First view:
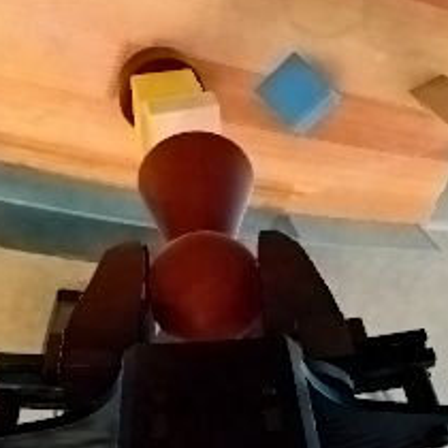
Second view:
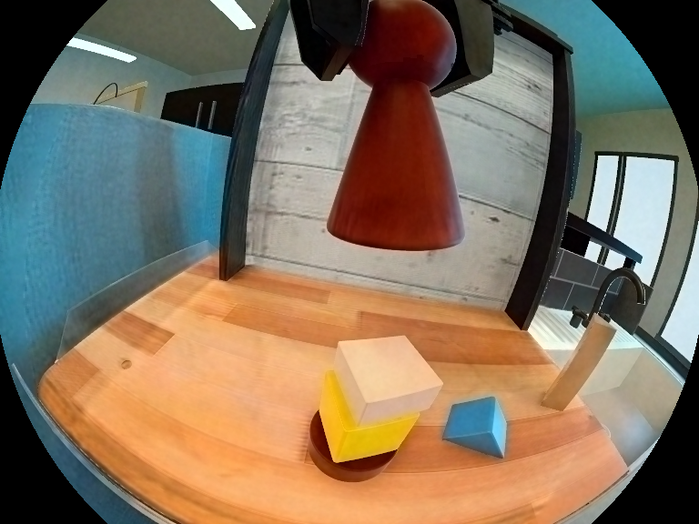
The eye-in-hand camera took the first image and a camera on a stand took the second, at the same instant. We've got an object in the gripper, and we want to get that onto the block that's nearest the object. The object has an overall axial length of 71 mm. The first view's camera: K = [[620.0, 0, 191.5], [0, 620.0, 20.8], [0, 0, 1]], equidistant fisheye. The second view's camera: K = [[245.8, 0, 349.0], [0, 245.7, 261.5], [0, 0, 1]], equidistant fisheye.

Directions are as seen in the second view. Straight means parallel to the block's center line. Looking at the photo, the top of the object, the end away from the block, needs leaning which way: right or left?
right
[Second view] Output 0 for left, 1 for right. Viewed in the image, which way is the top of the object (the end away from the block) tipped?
0
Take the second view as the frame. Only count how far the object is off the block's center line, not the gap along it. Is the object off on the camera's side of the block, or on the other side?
the other side
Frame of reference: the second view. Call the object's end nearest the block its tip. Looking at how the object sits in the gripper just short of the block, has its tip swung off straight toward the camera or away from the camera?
Its tip has swung 4° away from the camera.
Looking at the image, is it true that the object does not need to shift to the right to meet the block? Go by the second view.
No
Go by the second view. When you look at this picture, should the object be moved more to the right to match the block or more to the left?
right
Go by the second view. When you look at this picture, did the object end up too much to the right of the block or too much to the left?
left
